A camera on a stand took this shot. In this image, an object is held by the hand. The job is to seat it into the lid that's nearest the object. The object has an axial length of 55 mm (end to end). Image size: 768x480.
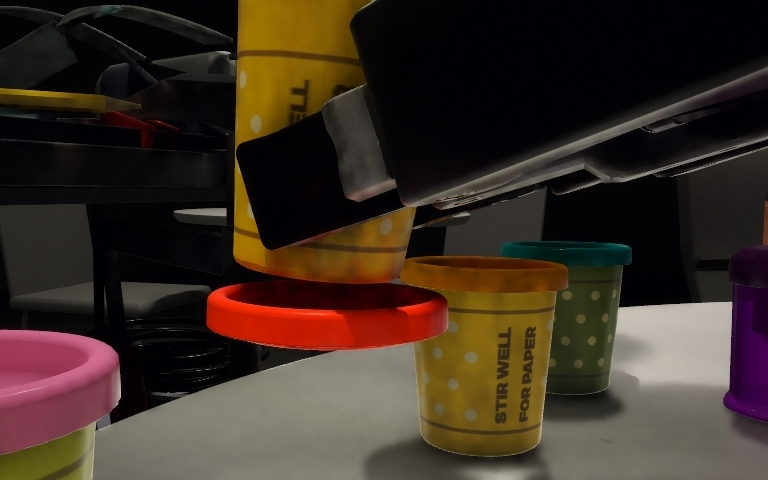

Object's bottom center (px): [317, 270]
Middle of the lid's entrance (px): [329, 294]
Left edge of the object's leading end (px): [232, 260]
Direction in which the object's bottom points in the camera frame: [-0.13, 0.99, 0.10]
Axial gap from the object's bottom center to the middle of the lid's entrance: 4.5 mm
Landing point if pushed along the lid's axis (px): [317, 290]
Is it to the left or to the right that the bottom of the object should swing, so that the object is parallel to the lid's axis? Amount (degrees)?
Right, 6°
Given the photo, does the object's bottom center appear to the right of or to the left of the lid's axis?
Left
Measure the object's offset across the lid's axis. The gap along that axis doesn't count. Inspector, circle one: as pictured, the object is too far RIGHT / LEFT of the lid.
Left
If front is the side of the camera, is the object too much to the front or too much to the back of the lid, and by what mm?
Too much to the back, 6.4 mm.
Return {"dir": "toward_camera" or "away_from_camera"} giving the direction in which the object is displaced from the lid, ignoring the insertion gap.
{"dir": "away_from_camera"}
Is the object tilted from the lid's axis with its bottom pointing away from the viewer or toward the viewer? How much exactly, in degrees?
Away, 2°
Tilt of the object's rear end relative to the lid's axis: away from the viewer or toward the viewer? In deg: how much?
Toward, 2°
